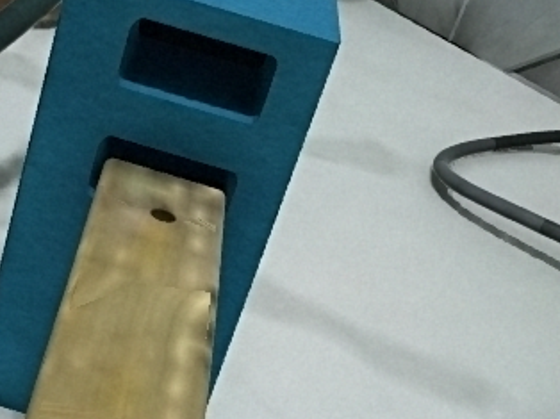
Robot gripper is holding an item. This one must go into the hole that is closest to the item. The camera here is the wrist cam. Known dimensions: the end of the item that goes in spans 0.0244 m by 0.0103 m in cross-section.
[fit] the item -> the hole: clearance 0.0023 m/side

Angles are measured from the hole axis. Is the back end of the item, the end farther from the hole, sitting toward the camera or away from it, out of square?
Toward the camera
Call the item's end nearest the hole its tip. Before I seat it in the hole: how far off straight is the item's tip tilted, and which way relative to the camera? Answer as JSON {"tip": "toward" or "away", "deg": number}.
{"tip": "away", "deg": 2}
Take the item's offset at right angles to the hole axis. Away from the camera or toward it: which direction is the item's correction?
Away from the camera.
